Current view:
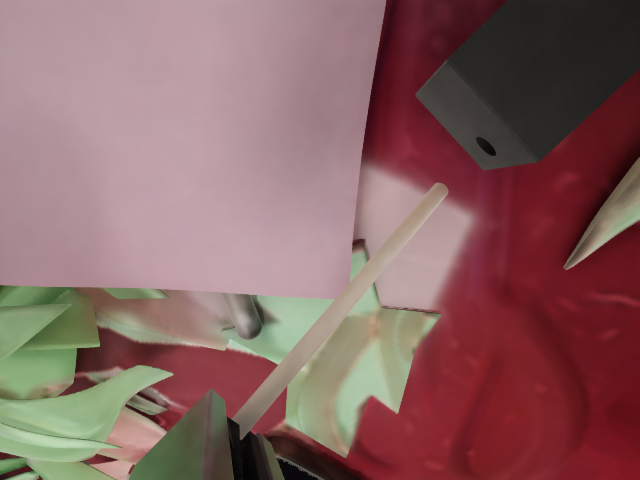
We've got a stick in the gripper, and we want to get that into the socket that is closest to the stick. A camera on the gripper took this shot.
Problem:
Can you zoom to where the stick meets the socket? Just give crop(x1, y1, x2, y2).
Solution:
crop(320, 110, 500, 290)
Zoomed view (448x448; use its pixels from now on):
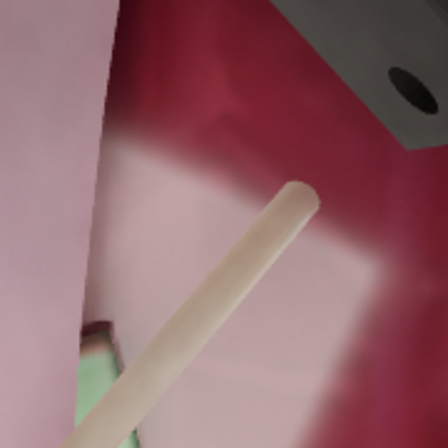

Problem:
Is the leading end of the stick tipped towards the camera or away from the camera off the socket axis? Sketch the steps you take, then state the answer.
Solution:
If it were straight, the stick would be seen about 78° from end-on
It's seen about 53° from end-on
Its rear end leans 78 - 53 = 25° towards the camera, so its leading end points away from the camera
Final answer: Away

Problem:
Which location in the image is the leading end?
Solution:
(303, 194)

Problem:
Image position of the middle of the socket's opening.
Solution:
(412, 90)

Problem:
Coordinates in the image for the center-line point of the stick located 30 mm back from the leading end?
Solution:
(131, 396)

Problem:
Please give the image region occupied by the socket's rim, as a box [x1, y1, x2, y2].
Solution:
[388, 66, 438, 114]

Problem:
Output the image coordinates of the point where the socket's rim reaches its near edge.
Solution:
(421, 82)

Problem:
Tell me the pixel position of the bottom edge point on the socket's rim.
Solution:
(436, 113)

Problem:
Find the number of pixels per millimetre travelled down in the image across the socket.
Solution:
9.8

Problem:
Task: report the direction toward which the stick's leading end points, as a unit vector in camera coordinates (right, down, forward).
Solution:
[0.64, -0.68, 0.36]

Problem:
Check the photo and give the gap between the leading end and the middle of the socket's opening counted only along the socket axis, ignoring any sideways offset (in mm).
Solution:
15.1 mm
